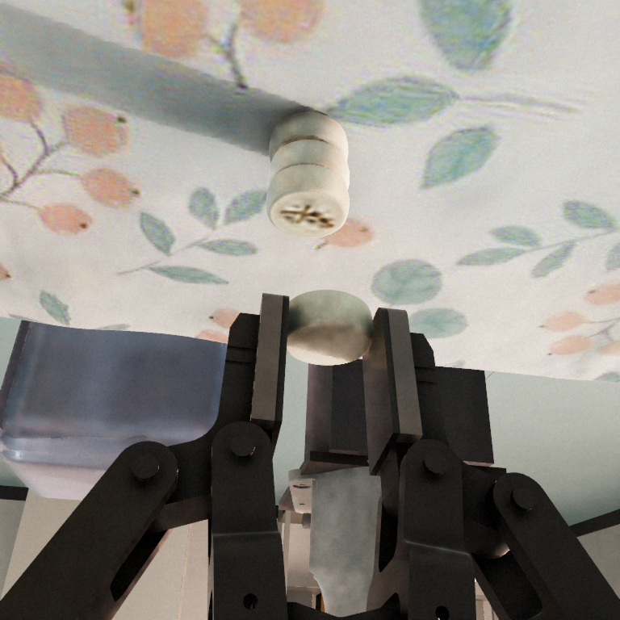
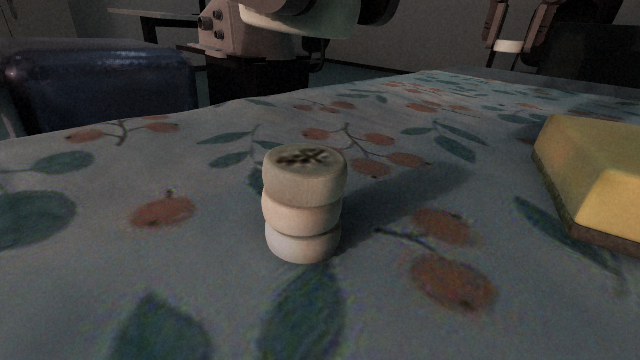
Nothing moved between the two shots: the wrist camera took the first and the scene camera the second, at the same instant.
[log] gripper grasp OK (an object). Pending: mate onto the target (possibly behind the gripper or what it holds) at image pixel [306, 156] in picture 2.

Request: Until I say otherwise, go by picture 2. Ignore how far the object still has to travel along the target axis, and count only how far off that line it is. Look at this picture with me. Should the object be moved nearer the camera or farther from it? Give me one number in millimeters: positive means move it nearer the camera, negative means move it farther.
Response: -6 mm
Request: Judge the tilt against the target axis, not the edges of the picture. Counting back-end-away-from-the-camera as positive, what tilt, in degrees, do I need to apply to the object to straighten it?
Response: 3 degrees
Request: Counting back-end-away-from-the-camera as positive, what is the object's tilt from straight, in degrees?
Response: -3 degrees
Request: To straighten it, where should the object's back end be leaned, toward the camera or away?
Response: It should be leaned away from the camera.
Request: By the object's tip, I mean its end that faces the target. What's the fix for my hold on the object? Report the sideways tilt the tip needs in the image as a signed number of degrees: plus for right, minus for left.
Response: 3°
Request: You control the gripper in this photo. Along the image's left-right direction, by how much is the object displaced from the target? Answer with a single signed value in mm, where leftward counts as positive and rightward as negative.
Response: +4 mm
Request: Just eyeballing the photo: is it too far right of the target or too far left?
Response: It's too far left.
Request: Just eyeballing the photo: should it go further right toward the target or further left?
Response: It should go further right.
